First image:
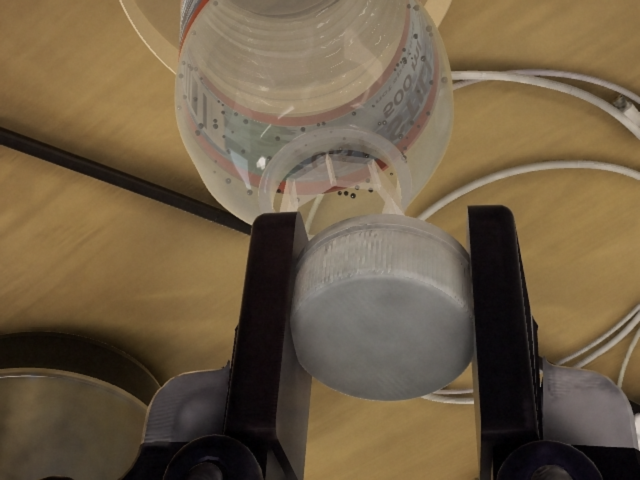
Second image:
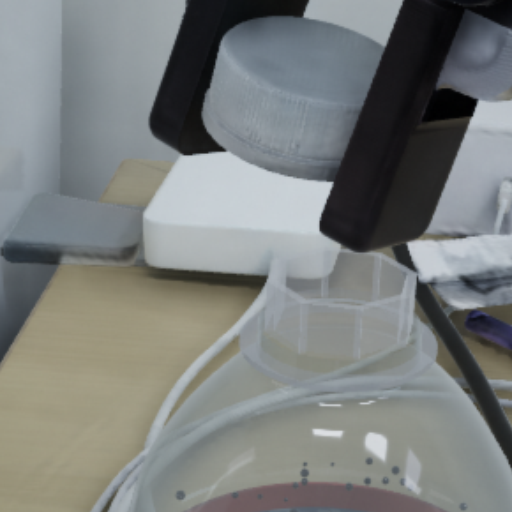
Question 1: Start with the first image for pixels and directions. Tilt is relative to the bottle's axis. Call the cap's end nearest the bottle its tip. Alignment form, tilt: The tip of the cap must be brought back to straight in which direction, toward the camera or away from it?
The tip must be brought back 3° toward the camera.
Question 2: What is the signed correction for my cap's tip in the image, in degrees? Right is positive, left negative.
-12°
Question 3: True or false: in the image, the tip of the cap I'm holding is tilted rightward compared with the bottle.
True
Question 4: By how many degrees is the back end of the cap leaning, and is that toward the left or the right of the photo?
12°, toward the left.
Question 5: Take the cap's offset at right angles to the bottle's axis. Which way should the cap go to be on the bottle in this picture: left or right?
left
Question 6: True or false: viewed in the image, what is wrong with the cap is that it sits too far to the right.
True
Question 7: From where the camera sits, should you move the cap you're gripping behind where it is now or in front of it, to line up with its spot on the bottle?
Behind
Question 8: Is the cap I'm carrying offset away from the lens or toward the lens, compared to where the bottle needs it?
It's offset toward the lens.
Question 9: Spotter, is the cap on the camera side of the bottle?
Yes
